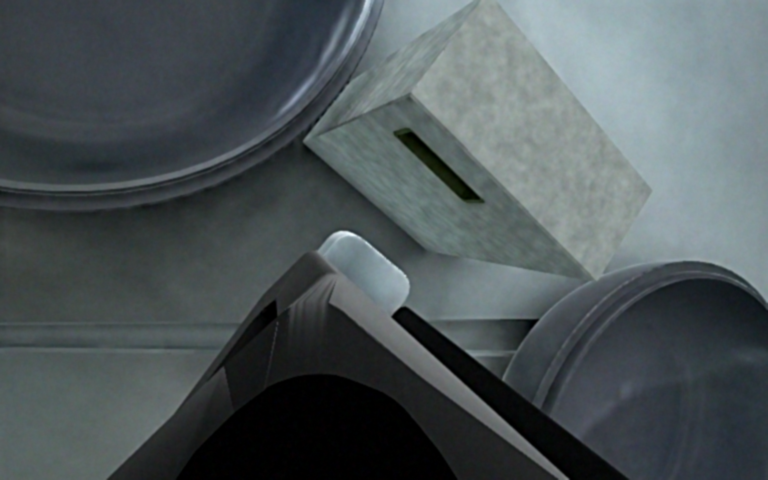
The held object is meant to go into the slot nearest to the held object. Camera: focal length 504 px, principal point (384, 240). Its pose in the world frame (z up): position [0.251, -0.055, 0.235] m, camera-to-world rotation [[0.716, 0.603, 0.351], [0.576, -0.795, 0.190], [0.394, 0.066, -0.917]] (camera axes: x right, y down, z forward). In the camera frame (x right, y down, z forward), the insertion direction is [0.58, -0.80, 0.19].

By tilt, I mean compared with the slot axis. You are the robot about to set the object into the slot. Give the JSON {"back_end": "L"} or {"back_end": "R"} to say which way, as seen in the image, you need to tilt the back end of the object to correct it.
{"back_end": "R"}
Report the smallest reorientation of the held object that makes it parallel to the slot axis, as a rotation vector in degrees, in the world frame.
[-4, 0, 0]
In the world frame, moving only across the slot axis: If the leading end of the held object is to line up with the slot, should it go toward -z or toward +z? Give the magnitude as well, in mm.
0.5 mm -z
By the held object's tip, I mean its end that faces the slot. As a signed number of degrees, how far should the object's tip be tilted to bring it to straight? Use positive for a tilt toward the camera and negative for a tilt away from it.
-4°
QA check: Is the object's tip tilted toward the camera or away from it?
The tip is tilted 4° toward the camera.
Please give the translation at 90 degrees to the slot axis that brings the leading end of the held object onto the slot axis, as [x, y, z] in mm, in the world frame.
[-0.2, 0.0, -0.5]
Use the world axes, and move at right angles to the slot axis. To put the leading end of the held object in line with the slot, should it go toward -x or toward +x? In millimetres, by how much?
0.2 mm -x
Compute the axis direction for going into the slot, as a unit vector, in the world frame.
[0.00, 1.00, 0.00]
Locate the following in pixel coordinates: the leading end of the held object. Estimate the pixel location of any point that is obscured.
(379, 253)
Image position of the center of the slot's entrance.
(438, 167)
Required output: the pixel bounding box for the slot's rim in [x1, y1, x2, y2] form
[395, 131, 481, 199]
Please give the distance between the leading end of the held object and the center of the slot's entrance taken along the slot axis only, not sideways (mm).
22.3
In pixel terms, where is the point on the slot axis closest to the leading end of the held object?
(377, 253)
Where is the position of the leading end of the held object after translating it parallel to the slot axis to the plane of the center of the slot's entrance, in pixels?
(440, 168)
